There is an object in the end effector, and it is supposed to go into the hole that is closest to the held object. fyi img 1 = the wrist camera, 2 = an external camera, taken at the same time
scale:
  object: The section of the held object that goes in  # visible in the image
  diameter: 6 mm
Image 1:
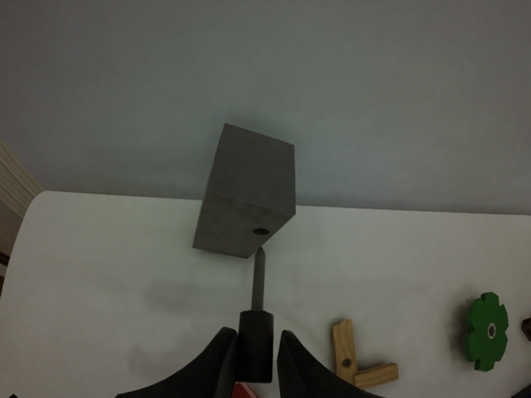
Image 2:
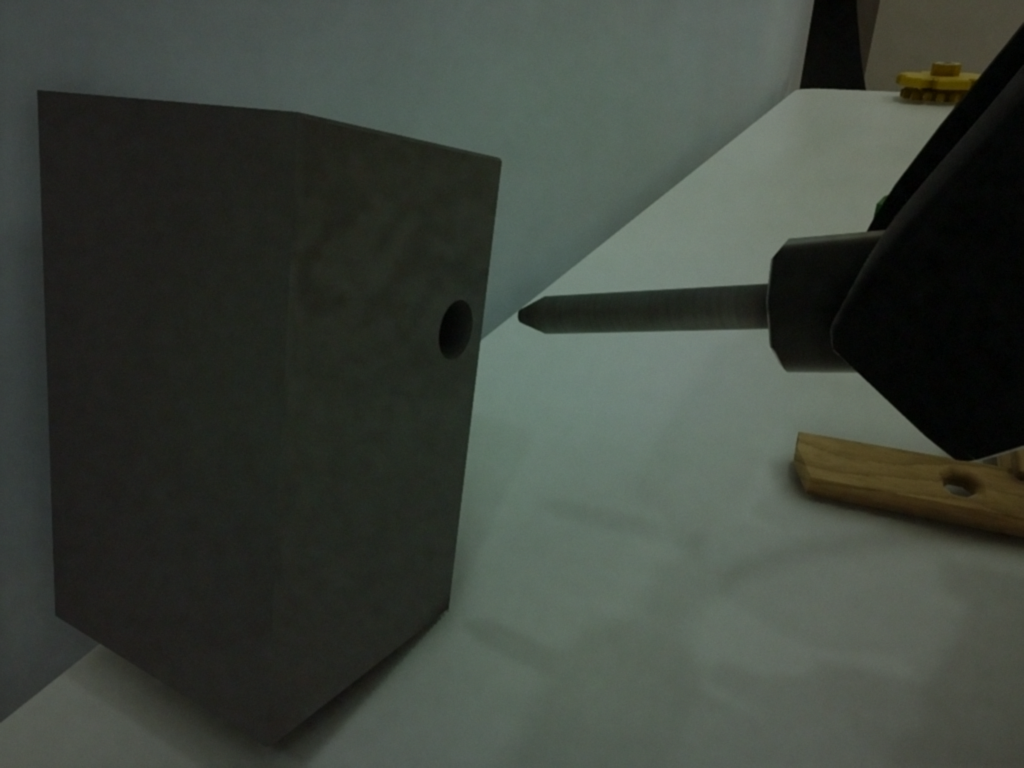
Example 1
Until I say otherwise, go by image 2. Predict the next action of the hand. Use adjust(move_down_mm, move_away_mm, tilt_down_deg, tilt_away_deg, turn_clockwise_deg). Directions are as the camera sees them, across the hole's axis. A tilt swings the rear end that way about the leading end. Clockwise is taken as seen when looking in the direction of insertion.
adjust(4.5, 1.8, 12, 6, 0)
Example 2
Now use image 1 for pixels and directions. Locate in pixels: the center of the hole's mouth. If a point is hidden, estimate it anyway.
(260, 231)
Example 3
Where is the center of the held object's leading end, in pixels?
(260, 247)
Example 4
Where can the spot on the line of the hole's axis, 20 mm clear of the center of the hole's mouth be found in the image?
(258, 262)
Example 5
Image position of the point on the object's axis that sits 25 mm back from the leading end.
(258, 287)
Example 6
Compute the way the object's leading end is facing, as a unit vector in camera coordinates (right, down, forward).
[0.04, -0.69, 0.72]
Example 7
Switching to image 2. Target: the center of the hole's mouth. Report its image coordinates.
(456, 330)
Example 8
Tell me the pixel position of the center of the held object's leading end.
(519, 316)
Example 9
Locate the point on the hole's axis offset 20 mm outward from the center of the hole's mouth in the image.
(561, 354)
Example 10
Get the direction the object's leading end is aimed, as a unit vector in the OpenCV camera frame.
[-0.84, -0.02, 0.54]
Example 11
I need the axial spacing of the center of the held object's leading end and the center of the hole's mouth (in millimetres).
12.2
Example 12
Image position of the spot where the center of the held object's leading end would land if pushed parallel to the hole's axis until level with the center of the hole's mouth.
(456, 302)
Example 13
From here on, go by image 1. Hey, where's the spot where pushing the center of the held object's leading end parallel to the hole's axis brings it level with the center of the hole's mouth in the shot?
(262, 228)
